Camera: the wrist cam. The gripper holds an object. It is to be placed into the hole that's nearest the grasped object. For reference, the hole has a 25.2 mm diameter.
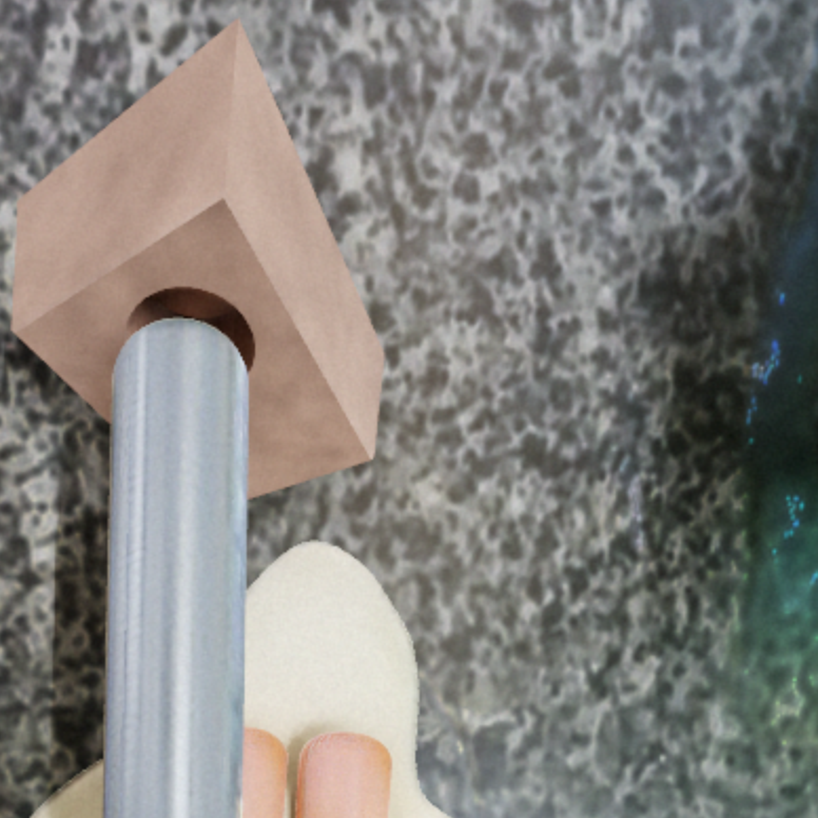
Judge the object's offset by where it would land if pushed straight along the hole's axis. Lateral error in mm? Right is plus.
-1 mm
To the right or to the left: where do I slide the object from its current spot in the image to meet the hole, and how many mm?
To the right, 1 mm
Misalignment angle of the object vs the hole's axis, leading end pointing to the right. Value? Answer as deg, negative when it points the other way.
-3.2
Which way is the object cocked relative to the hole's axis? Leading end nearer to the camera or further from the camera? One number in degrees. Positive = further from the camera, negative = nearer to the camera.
7.7
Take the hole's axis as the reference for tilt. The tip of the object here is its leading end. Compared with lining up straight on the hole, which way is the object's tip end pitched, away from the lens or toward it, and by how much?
Away from the lens, 7.7°
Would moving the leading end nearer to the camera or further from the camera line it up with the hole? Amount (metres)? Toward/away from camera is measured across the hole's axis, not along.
further, 0.015 m
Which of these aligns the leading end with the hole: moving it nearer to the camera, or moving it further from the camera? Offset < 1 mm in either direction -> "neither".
further
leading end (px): (180, 385)
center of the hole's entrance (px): (190, 348)
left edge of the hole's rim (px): (124, 338)
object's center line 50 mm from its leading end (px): (175, 671)
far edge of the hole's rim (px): (186, 398)
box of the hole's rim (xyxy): [125, 287, 255, 399]
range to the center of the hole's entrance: 16.7 cm
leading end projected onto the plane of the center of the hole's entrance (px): (189, 272)
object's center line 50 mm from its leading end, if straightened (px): (158, 684)
